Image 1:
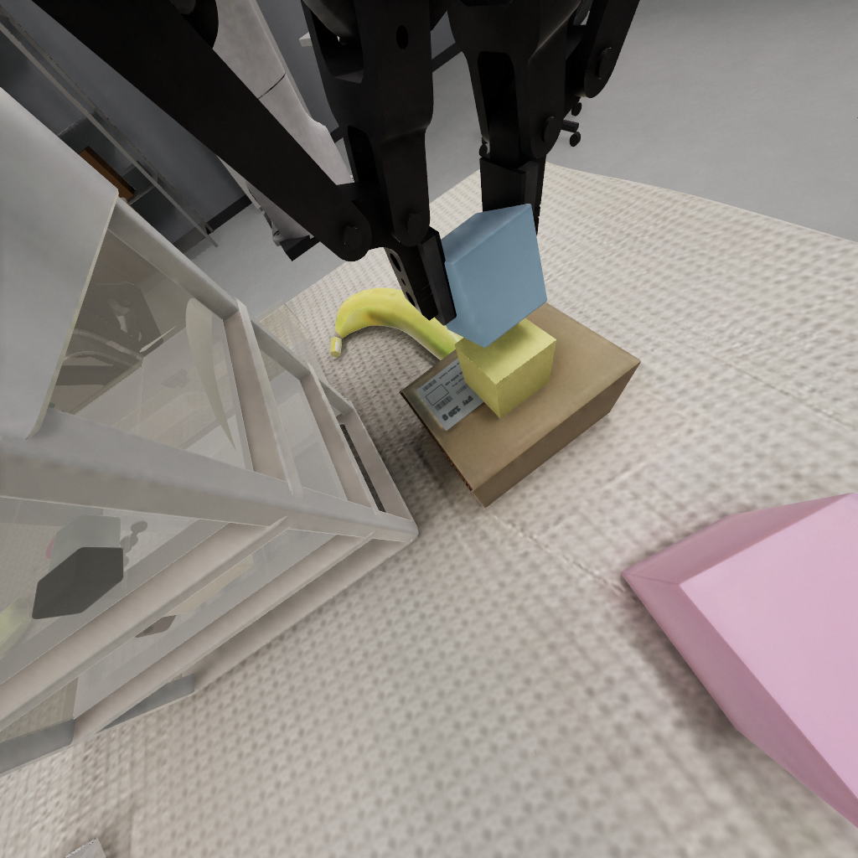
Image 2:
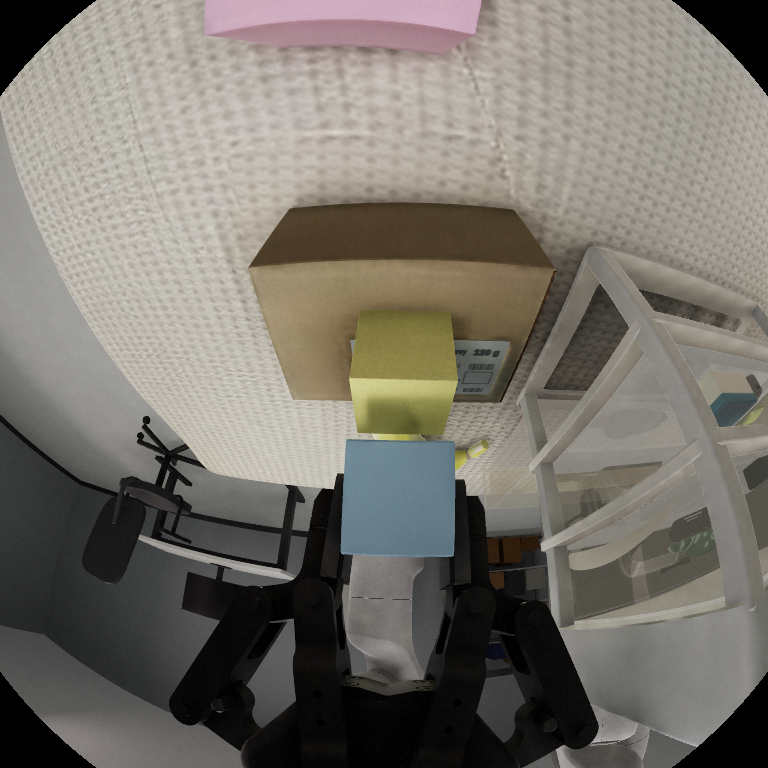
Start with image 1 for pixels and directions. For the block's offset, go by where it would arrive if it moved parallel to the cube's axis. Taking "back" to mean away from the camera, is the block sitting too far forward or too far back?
too far back
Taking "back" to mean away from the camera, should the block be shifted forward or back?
forward
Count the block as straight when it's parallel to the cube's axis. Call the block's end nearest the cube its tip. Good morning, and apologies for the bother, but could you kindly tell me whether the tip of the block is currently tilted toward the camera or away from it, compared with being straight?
Toward
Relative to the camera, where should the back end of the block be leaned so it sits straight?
Toward the camera
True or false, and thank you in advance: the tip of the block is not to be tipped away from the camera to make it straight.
False
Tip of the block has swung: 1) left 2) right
2
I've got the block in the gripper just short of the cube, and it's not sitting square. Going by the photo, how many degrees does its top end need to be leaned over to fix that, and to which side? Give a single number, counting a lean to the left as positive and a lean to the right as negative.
-10.6°
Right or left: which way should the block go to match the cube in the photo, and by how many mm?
Right, 3 mm
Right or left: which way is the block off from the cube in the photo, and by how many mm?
Left, 3 mm
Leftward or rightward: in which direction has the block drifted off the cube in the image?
Leftward
